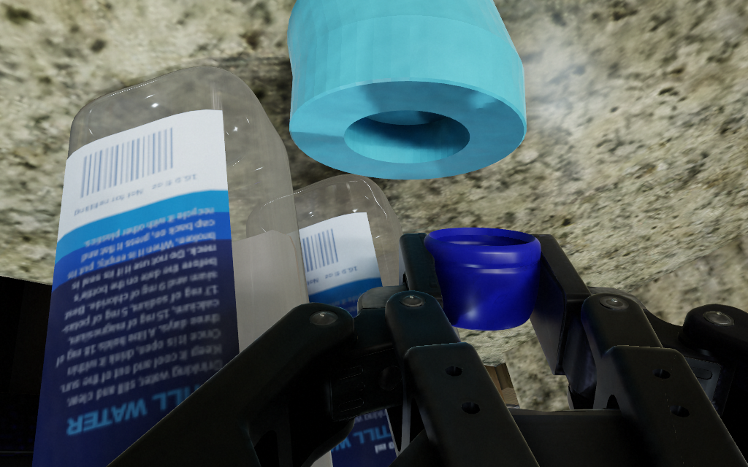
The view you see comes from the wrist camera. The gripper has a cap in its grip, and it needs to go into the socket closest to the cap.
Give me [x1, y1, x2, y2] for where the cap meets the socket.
[270, 0, 730, 460]
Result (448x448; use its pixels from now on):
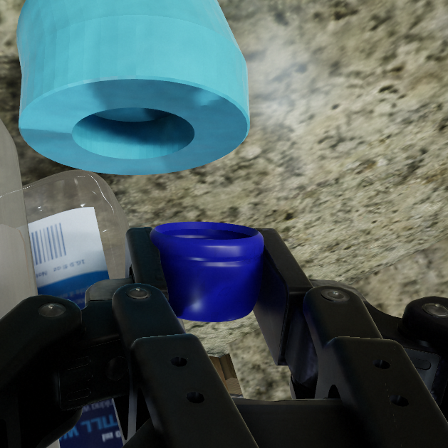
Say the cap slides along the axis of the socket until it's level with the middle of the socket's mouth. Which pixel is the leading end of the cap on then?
(203,126)
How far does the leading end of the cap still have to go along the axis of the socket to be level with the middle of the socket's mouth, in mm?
30.8 mm
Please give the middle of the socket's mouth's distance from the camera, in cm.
17.6 cm
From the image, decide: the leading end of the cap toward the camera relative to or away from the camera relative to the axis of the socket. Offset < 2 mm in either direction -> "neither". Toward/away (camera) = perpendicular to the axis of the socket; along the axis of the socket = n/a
toward
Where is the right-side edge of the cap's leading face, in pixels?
(262,231)
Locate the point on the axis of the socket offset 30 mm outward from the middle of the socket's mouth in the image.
(131,232)
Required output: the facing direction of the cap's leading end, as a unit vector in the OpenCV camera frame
[0.01, -0.99, -0.17]
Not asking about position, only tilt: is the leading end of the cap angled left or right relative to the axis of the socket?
right
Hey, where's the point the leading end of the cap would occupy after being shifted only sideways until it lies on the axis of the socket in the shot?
(131,235)
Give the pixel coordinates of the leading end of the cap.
(205,229)
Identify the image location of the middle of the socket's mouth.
(132,135)
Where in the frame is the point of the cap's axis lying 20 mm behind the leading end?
(203,300)
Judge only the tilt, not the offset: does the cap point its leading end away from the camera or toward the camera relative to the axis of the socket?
toward
